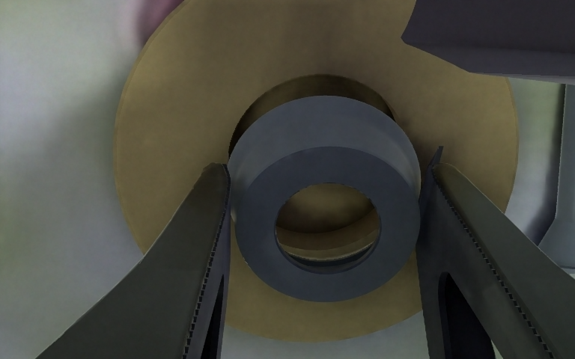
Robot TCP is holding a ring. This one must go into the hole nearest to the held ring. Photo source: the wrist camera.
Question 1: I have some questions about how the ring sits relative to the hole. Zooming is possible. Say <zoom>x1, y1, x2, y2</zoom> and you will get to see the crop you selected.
<zoom>210, 0, 520, 310</zoom>
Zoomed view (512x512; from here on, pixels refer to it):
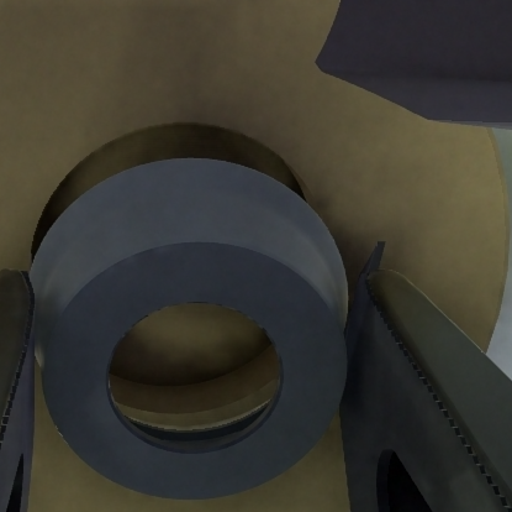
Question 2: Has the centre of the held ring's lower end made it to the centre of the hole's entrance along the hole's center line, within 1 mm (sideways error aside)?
No
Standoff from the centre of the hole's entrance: 11.7 mm
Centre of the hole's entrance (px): (180, 274)
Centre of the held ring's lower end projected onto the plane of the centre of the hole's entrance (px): (175, 278)
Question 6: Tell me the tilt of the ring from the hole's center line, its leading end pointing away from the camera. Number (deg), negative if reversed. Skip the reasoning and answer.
-8.1
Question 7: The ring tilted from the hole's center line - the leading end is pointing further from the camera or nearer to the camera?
Nearer
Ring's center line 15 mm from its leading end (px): (194, 379)
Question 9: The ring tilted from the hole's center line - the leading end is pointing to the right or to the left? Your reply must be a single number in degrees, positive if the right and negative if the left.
5.8
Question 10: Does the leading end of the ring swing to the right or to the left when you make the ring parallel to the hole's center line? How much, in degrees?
Left, 5.8 degrees
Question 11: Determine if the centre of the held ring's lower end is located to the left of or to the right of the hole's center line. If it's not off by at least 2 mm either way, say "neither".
neither
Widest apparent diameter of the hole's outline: 303 px
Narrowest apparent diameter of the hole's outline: 287 px
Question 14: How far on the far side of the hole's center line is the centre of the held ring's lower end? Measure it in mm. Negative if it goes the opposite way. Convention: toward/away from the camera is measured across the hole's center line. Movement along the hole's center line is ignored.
0.3
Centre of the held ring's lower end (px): (186, 308)
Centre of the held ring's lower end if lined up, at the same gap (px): (191, 304)
